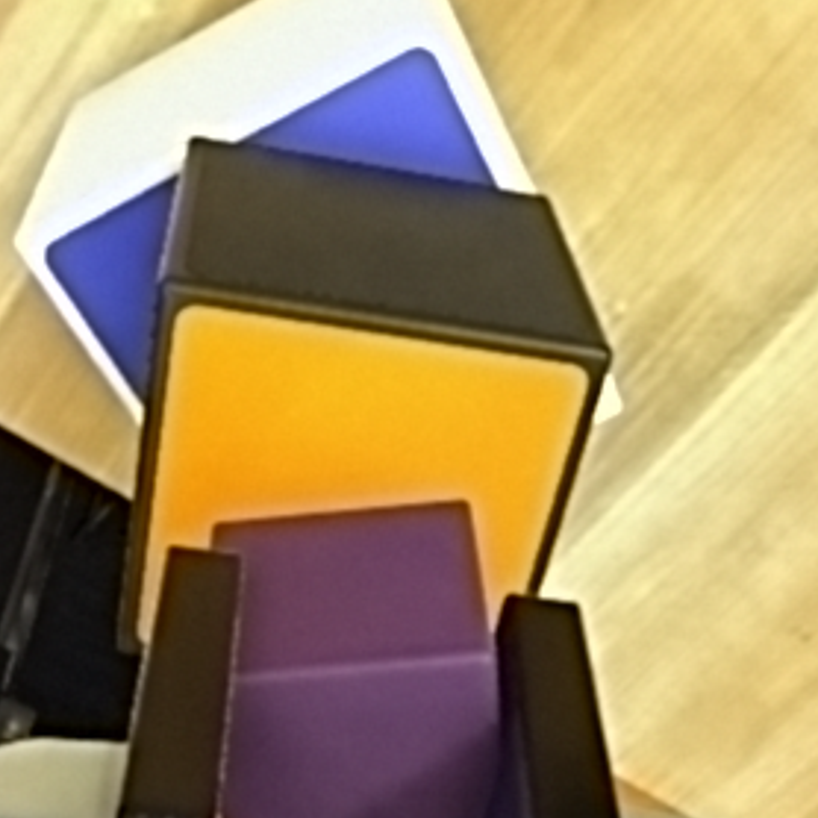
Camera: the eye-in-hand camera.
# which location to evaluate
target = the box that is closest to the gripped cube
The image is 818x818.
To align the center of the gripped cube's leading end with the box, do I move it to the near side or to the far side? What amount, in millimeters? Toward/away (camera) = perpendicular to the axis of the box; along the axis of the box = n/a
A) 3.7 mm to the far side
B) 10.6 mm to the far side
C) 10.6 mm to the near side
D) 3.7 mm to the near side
B

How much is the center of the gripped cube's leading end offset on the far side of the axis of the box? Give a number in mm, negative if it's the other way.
-10.6

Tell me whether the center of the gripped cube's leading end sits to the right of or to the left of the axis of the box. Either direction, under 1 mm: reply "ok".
ok

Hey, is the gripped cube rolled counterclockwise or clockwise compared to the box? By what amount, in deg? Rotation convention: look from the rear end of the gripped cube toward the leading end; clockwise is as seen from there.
Counterclockwise, 16.2 deg

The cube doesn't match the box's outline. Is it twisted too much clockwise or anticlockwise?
anticlockwise

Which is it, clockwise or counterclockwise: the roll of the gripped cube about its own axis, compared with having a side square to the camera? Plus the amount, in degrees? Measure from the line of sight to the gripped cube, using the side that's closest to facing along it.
Counterclockwise, 4.7 deg

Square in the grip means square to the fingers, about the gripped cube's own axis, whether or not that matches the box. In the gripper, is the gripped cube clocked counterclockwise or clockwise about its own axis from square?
Counterclockwise

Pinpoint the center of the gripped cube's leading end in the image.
(353, 611)

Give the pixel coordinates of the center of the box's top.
(351, 514)

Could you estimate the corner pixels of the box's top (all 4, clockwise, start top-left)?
(158, 279), (618, 352), (508, 705), (115, 656)

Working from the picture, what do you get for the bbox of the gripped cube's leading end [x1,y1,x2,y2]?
[209, 493, 484, 718]

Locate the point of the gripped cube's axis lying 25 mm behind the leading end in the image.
(357, 781)

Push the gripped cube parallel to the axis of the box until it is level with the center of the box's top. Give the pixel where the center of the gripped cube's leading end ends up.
(344, 440)

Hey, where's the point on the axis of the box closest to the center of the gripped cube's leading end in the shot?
(361, 693)

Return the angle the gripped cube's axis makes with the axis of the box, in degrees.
1.0 deg
